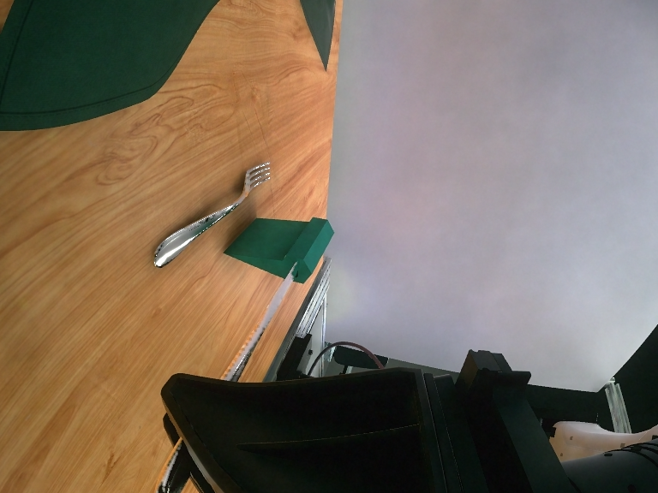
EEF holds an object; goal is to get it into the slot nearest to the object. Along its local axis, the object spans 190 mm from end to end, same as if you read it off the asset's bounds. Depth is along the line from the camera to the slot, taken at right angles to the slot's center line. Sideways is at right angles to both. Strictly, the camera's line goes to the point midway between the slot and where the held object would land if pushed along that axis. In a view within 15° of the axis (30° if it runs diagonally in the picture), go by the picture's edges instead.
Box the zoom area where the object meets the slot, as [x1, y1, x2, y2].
[240, 210, 340, 310]
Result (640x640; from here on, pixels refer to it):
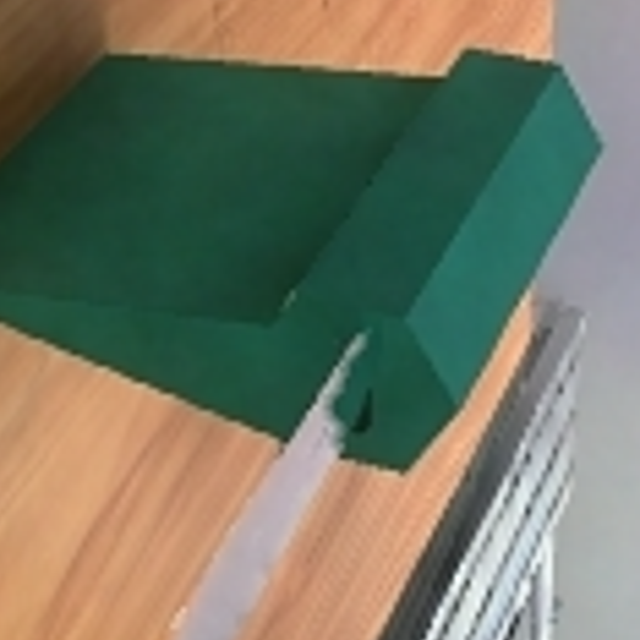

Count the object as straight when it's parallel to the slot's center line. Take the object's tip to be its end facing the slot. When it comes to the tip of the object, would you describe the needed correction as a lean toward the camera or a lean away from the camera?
Toward

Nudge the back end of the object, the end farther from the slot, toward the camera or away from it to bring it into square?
Away from it

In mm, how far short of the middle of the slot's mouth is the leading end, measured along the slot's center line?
1.8 mm

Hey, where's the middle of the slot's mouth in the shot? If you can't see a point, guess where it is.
(351, 386)

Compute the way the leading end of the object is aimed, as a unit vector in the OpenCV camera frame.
[0.12, -0.29, 0.95]

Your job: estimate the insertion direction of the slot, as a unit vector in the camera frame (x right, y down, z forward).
[0.28, -0.53, 0.80]

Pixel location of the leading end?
(378, 341)

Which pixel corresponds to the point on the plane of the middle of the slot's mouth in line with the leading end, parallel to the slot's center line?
(384, 332)

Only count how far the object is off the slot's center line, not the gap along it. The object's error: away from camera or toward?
Toward the camera.
